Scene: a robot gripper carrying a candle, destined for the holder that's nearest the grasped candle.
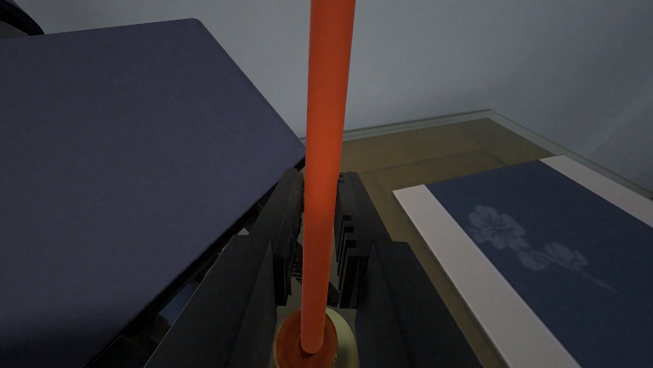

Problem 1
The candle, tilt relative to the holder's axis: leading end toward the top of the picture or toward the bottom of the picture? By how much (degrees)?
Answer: down, 20°

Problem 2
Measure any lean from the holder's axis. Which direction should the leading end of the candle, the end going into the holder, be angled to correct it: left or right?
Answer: right

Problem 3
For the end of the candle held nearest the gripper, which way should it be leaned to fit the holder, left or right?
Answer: left
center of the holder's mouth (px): [305, 342]
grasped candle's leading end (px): [311, 341]
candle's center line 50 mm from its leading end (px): [316, 272]
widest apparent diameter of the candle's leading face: 25 px
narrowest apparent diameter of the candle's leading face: 22 px
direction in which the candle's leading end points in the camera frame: [-0.07, 0.91, 0.41]
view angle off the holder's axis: 9°
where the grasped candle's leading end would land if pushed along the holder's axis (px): [312, 342]
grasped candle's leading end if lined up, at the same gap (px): [304, 340]
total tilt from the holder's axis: 21°
